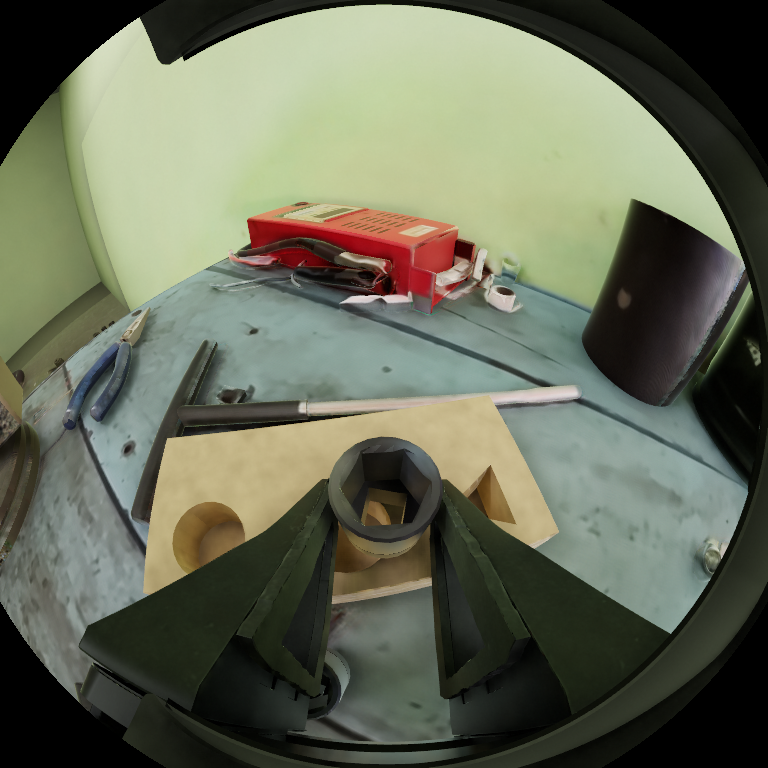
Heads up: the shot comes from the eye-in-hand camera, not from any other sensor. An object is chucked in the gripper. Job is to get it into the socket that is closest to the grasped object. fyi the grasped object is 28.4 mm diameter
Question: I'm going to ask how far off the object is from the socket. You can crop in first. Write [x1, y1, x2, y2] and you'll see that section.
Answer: [240, 320, 550, 630]
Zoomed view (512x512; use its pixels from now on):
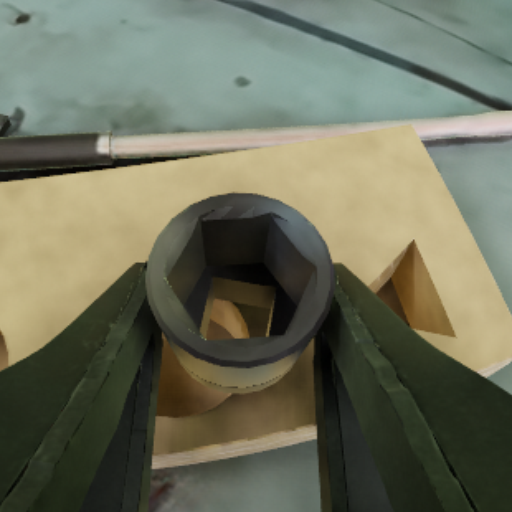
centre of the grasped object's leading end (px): (237, 330)
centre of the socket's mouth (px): (174, 345)
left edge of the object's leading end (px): (171, 337)
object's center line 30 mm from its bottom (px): (239, 289)
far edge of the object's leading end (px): (229, 270)
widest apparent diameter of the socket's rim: 151 px
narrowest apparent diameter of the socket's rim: 138 px
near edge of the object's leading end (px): (246, 394)
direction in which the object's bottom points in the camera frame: [-0.01, 0.63, 0.78]
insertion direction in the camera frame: [-0.02, 0.71, 0.71]
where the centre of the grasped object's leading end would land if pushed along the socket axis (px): (236, 336)
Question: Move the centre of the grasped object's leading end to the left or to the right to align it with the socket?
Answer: left
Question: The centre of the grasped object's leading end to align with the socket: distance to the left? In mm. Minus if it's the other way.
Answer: 14
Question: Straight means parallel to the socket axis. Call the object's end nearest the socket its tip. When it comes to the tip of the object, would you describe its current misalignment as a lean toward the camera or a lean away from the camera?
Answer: Away
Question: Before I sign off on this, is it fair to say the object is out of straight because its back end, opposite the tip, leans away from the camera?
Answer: No
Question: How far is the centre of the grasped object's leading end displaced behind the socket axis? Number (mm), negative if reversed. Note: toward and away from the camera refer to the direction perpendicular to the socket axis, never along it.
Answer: 1
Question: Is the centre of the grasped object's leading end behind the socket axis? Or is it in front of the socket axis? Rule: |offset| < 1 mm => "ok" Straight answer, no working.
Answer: ok
